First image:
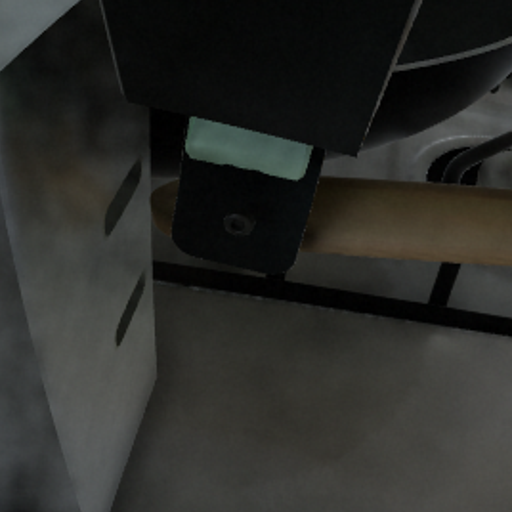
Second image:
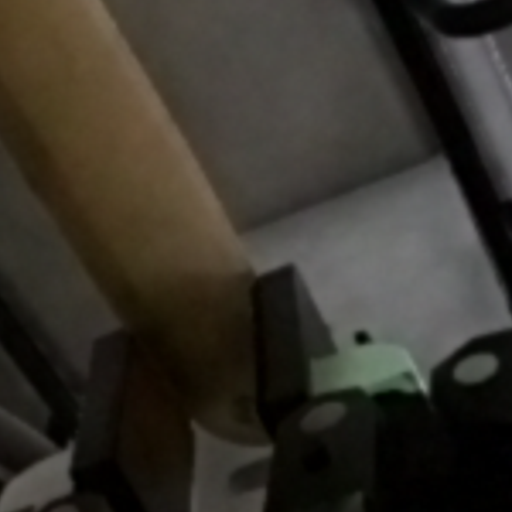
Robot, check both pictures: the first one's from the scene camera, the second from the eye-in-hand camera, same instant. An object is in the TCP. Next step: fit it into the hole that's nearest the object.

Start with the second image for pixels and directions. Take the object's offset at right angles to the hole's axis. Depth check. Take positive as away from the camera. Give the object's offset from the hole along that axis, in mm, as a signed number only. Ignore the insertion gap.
+2

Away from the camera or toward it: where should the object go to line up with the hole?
Toward it

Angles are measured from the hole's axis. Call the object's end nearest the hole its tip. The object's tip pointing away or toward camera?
away

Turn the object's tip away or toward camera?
toward
